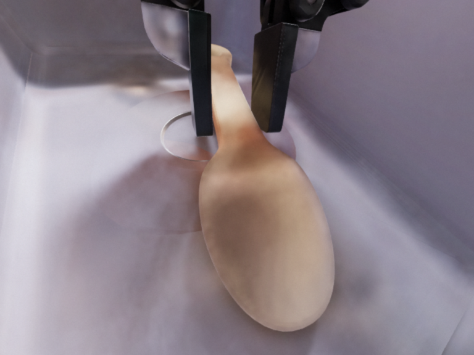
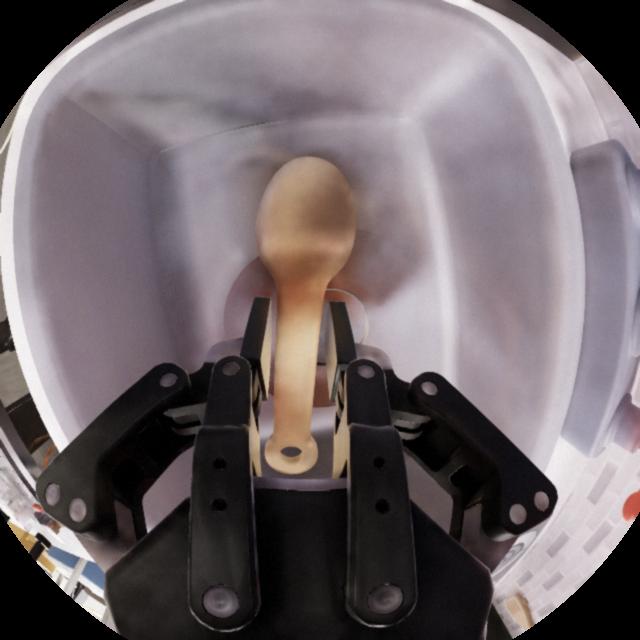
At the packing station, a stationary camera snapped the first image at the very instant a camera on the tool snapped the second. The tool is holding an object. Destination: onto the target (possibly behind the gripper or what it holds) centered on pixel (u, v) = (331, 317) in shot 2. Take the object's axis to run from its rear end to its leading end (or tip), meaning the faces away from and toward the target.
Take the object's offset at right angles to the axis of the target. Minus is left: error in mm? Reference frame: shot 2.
-17.9 mm

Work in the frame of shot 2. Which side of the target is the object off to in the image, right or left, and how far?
Left, 17.9 mm

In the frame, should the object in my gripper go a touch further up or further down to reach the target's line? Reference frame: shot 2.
up

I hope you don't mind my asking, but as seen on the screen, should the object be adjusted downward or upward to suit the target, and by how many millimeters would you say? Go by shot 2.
Upward, 5.2 mm

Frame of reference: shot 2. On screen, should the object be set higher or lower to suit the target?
higher
